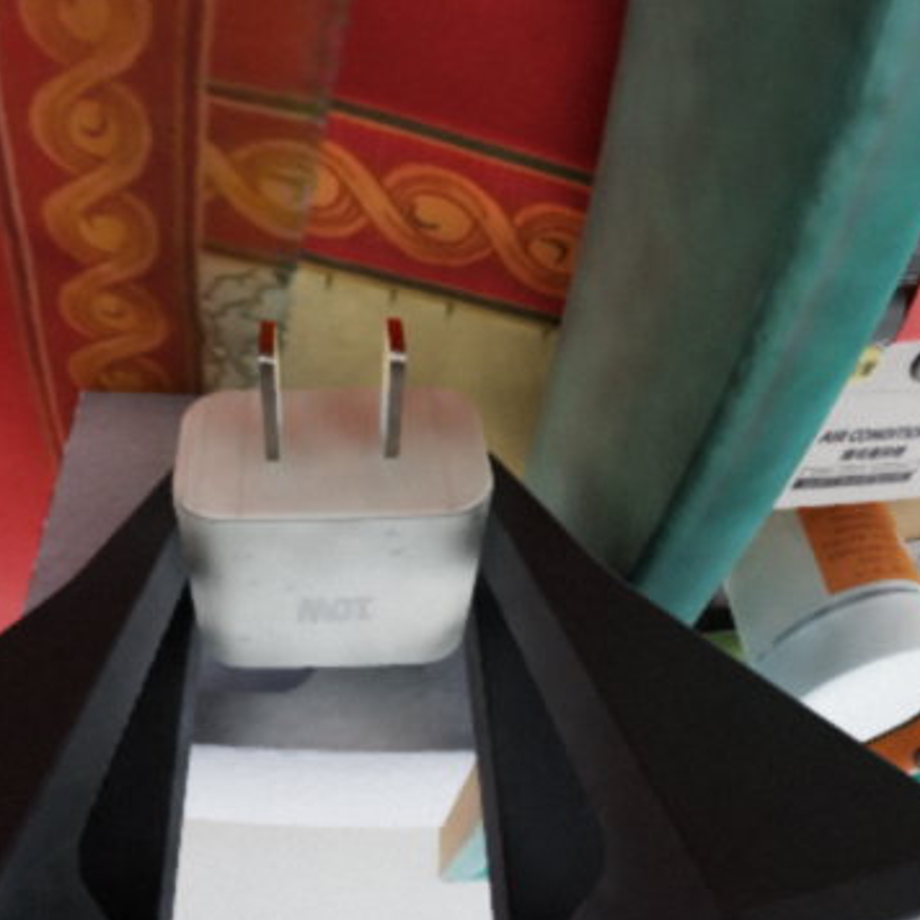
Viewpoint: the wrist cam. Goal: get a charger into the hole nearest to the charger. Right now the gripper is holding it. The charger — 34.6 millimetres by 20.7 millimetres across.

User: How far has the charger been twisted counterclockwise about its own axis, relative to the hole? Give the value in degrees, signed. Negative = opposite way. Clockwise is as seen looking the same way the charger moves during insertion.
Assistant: 3

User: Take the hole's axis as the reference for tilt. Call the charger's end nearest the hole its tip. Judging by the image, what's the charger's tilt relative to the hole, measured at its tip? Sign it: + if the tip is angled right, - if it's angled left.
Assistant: -2°

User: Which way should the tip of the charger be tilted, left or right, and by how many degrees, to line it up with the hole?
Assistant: Right, 2 degrees

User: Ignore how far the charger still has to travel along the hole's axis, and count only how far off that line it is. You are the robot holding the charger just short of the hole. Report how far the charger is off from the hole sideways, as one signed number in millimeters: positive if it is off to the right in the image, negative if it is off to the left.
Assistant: +18.9 mm

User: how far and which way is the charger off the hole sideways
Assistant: 18.9 mm right

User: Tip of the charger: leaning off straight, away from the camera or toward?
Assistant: Toward

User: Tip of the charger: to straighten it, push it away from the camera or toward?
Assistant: Away

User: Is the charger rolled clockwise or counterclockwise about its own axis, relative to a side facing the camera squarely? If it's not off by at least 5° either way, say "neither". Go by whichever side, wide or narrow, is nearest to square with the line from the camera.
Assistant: neither

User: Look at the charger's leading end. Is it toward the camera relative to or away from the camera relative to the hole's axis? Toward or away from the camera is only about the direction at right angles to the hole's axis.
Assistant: toward

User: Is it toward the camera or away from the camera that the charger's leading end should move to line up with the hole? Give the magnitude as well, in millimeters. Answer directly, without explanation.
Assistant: away, 4.1 mm
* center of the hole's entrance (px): (194, 618)
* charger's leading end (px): (331, 605)
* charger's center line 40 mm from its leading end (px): (331, 380)
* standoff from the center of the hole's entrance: 5.4 mm
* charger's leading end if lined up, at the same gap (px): (189, 601)
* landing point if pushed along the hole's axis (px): (332, 622)
